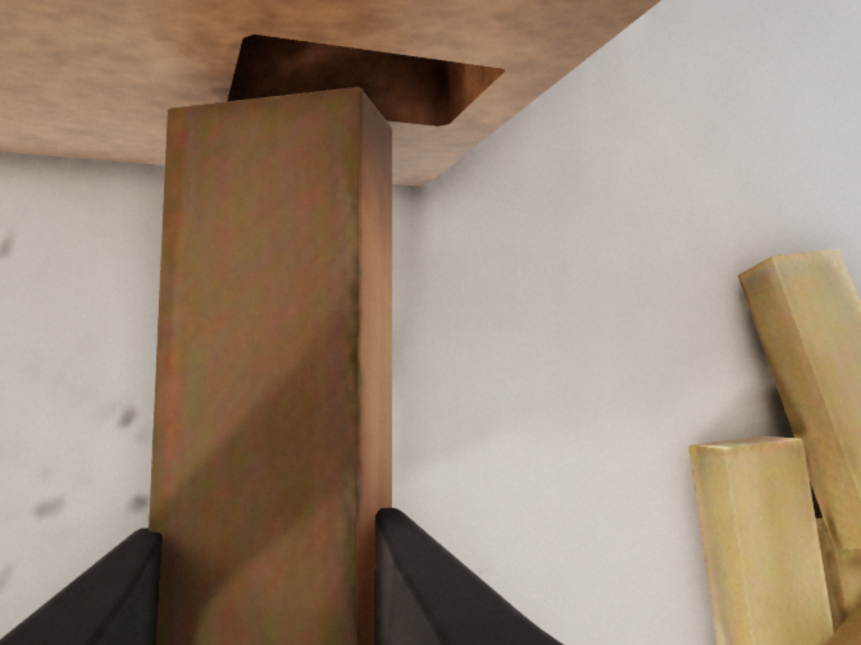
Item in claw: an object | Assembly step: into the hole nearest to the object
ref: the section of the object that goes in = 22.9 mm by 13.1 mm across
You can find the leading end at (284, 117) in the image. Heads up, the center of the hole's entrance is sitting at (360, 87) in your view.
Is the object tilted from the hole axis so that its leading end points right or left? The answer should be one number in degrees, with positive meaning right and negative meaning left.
0
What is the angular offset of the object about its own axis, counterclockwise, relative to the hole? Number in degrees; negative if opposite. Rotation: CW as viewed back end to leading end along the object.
+32
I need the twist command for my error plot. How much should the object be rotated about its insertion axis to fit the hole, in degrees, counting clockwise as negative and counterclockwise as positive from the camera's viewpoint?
-32°
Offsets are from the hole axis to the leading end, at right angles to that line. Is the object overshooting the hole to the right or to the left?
left
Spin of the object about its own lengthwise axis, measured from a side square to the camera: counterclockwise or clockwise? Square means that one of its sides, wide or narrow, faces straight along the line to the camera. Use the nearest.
Counterclockwise
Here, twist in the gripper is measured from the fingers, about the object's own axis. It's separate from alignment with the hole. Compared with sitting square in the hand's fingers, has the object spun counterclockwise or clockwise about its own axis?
Counterclockwise
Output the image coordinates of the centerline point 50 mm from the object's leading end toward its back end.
(277, 577)
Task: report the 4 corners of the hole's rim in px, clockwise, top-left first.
(244, 32), (508, 69), (445, 127), (225, 103)
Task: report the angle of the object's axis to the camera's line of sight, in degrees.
69 degrees
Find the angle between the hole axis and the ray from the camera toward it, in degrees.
67 degrees
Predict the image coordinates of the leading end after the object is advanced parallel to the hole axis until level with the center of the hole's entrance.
(284, 84)
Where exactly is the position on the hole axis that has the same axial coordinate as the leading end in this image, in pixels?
(360, 120)
